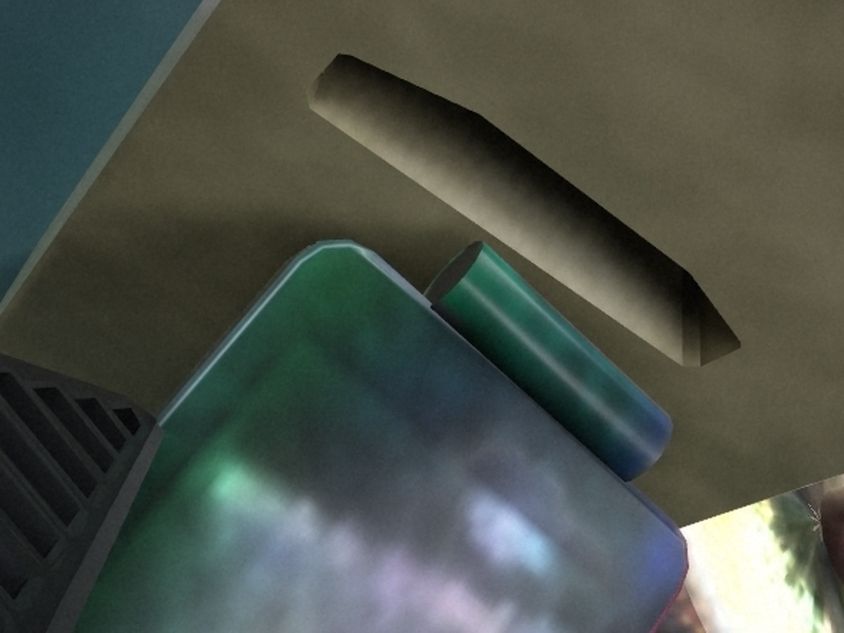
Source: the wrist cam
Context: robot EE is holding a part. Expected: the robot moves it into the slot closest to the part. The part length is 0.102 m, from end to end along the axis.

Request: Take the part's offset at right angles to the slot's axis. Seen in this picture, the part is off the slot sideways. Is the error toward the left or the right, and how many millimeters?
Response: Toward the right, 3.1 mm
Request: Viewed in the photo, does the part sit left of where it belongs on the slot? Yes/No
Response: No
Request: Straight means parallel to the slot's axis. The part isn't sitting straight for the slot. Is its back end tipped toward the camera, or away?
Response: Away
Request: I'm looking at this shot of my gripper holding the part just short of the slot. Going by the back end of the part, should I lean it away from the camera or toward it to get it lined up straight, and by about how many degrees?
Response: Toward the camera, 19°
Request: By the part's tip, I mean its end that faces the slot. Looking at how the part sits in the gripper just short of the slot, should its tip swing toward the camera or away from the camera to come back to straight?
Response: Its tip should swing 19° away from the camera.
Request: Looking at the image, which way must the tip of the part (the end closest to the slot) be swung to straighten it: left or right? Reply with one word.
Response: left
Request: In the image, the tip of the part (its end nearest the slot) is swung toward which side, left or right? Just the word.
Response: right
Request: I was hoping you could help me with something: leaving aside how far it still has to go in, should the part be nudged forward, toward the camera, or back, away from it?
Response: forward
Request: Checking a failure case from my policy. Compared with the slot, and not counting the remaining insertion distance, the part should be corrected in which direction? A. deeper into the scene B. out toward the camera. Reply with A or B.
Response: B
